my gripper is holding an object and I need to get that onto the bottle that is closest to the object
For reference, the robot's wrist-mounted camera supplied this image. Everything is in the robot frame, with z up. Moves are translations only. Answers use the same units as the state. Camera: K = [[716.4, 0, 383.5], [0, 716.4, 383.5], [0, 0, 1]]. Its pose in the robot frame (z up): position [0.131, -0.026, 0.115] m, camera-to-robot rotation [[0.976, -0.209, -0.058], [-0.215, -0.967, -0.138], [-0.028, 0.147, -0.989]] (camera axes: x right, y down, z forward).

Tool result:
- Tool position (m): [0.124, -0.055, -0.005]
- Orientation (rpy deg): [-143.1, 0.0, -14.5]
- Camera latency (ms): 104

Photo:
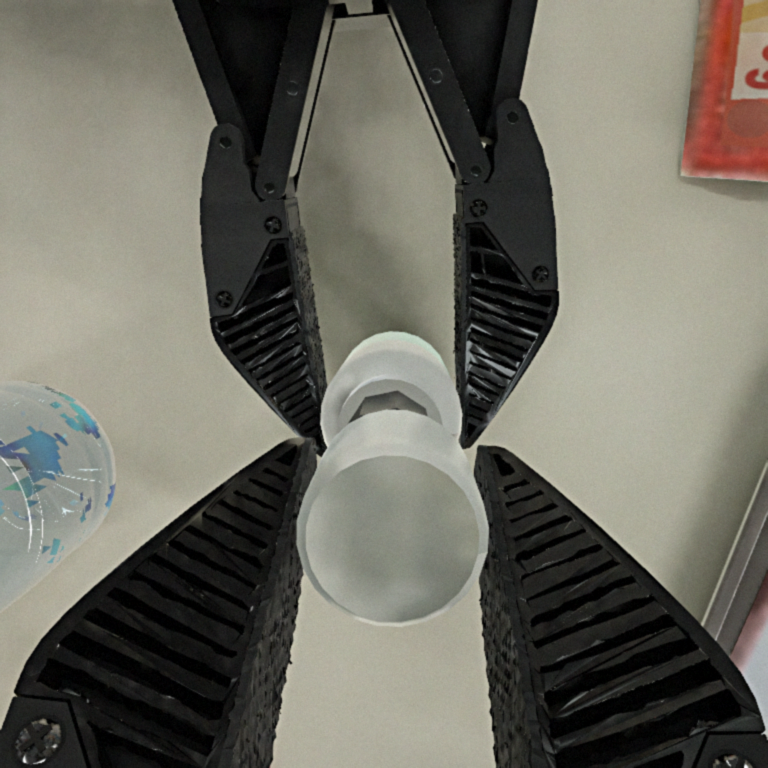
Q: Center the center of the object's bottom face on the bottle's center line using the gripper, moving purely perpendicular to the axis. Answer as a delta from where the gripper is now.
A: [-0.003, -0.002, 0.000]
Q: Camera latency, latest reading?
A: 104 ms
